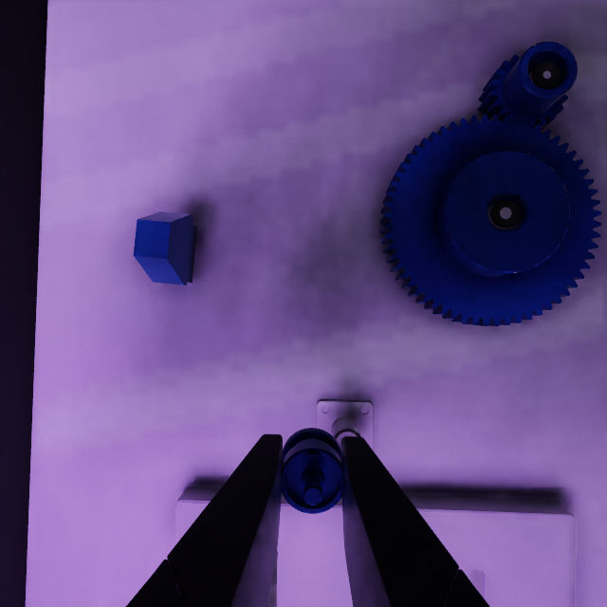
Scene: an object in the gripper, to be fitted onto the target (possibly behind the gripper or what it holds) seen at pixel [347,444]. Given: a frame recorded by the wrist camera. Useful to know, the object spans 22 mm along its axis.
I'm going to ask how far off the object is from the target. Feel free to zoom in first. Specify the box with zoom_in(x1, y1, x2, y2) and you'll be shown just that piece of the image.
zoom_in(220, 370, 370, 520)
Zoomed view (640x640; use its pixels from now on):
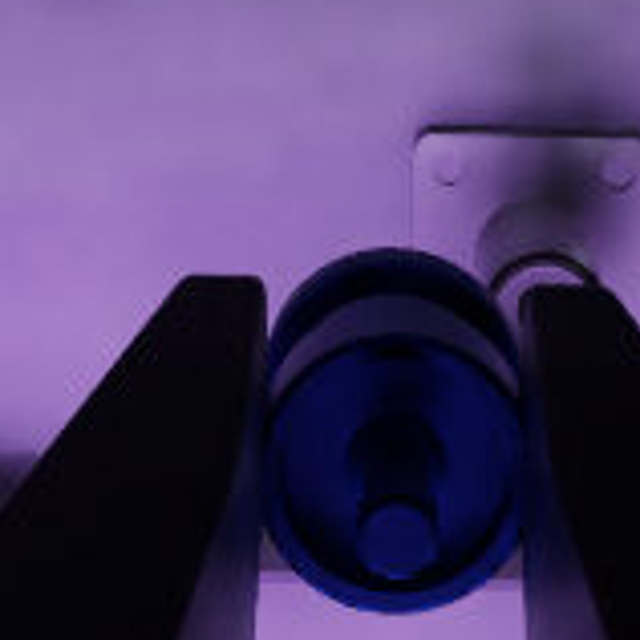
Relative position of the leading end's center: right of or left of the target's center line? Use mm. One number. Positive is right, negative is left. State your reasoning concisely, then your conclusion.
Leading end at [392, 372], target at [546, 320]
Gap along the axis ≈ 14.5 mm
Pushed straight on, it lands at [396, 296]
Its miss has a component of 147.2 px left
Scale that way ≈ 15.5 px/mm
Offset = 147.2 / 15.5 = 9.5 mm
Answer: -9.5
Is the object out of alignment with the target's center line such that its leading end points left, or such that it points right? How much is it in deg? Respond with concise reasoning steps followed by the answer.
Leading end at [392, 372]
20 mm back along its center line: [398, 519]
If it were straight, that would be at [384, 521]
The difference has a component of 14.1 px right
At about 21.98 px/mm, that's 14.1 / 21.98 = 0.6 mm
Its rear end leans asin(0.6 / 20) = 2° that way, so its leading end points left
Answer: left, 2°
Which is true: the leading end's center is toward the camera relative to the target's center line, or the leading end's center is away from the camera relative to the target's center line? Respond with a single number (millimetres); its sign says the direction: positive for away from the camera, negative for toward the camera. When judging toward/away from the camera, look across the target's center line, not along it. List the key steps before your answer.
Leading end at [392, 372], target at [546, 320]
Gap along the axis ≈ 14.5 mm
Pushed straight on, it lands at [396, 296]
Its miss has a component of 34.5 px toward the camera
Scale that way ≈ 15.64 px/mm
Offset = 34.5 / 15.64 = 2.2 mm
Answer: -2.2
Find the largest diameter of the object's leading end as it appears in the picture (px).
259 px
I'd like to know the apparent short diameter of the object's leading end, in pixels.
255 px
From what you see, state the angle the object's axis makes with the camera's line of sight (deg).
18°
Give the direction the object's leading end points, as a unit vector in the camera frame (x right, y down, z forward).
[0.01, 0.03, 1.00]
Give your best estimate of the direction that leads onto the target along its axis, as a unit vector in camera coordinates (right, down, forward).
[0.04, 0.03, 1.00]
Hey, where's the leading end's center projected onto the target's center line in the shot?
[563, 400]
